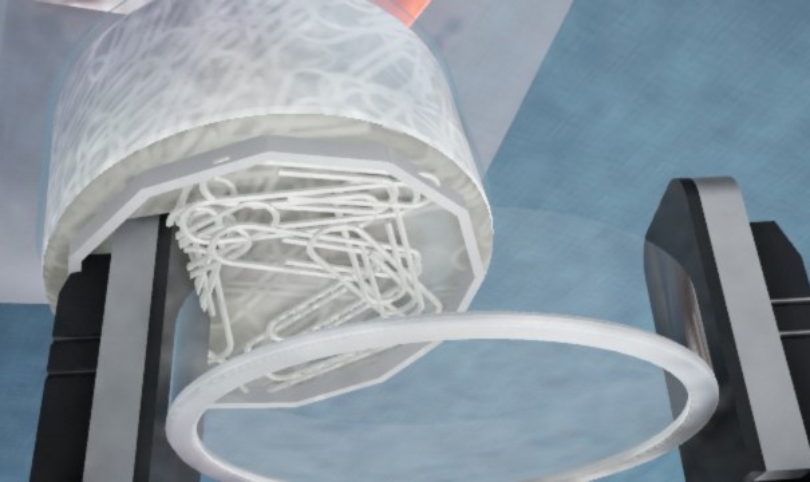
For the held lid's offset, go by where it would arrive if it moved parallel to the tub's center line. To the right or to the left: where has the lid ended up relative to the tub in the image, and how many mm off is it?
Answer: To the right, 18 mm

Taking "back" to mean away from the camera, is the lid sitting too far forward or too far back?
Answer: too far forward

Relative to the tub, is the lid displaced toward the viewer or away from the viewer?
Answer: Toward the viewer

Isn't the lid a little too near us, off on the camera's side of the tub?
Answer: Yes

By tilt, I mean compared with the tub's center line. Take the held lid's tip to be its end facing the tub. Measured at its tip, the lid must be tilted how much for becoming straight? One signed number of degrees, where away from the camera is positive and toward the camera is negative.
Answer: +9°

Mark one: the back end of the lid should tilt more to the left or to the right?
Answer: right
